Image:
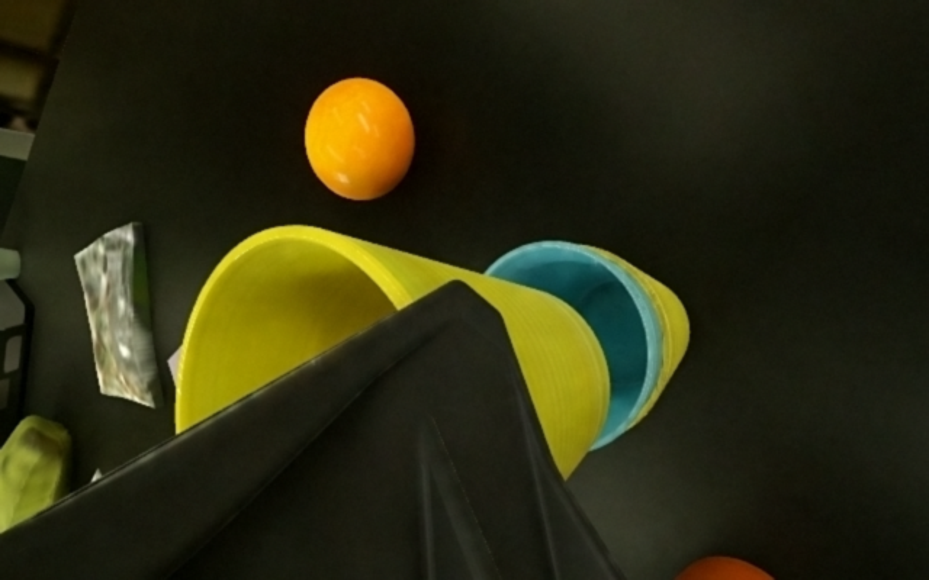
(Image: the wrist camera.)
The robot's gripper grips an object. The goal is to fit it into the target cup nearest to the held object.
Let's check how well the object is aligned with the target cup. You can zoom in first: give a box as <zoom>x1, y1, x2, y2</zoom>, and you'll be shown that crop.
<zoom>290, 80, 790, 580</zoom>
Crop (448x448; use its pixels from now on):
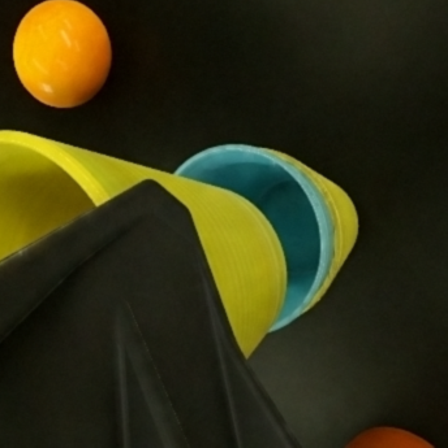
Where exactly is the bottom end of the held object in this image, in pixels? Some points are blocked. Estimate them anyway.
(208, 267)
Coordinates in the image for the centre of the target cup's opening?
(229, 239)
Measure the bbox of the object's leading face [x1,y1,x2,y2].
[143, 186, 288, 350]
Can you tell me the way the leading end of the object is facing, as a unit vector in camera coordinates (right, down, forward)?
[0.59, -0.01, 0.81]
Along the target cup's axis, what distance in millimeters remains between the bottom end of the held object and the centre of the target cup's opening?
35 mm
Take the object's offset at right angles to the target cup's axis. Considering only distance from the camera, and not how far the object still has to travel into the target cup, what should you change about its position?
Move it farther from the camera
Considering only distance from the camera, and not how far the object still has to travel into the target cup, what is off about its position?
It is too close to the camera
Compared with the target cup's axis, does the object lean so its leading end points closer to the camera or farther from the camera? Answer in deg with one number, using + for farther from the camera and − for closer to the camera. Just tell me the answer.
0
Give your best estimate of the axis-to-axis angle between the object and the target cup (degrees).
0°
